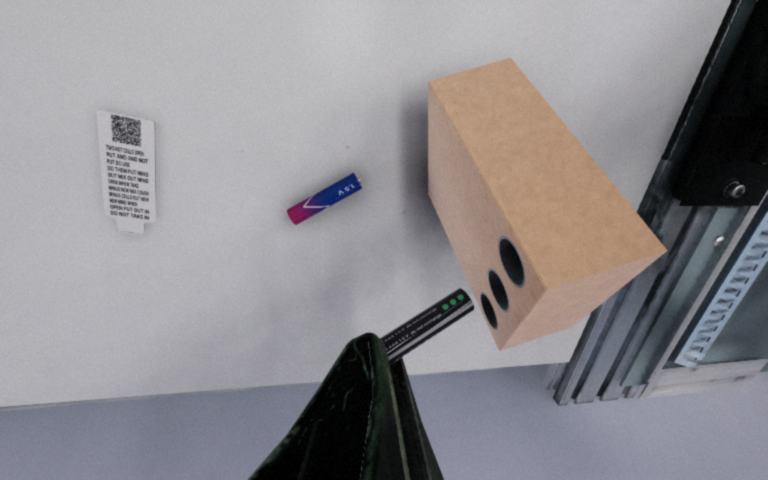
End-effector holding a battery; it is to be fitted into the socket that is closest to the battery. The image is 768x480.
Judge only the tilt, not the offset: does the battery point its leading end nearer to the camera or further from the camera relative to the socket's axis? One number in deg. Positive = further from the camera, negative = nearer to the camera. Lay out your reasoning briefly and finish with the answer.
If it were straight, the battery would be seen about 78° from end-on
It's seen about 73° from end-on
Its back end leans 78 - 73 = 5° nearer to the camera, so its leading end points further from the camera
Final answer: +5

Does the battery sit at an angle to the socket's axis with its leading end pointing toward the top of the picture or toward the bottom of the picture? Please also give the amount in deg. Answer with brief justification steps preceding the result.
Leading end at (466, 298)
30 mm back along its center line: (402, 339)
If it were straight, that would be at (394, 321)
The difference has a component of 19.8 px toward the bottom of the picture
At about 2.68 px/mm, that's 19.8 / 2.68 = 7.4 mm
Its back end leans asin(7.4 / 30) = 14° that way, so its leading end points toward the top of the picture
Final answer: Up, 14 degrees

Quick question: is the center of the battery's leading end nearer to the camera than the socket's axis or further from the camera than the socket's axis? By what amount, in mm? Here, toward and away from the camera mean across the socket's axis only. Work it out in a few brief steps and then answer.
Leading end at (466, 298), socket at (498, 290)
Gap along the axis ≈ 12.8 mm
Pushed straight in, it lands at (497, 288)
Its miss has a component of 0.1 px further from the camera
Scale that way ≈ 0.77 px/mm
Offset = 0.1 / 0.77 = 0.1 mm
Final answer: Further, 0.1 mm
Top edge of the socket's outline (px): (490, 270)
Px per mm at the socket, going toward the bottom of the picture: 2.6
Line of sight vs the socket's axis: 73 degrees
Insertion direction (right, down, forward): [0.95, -0.29, 0.05]
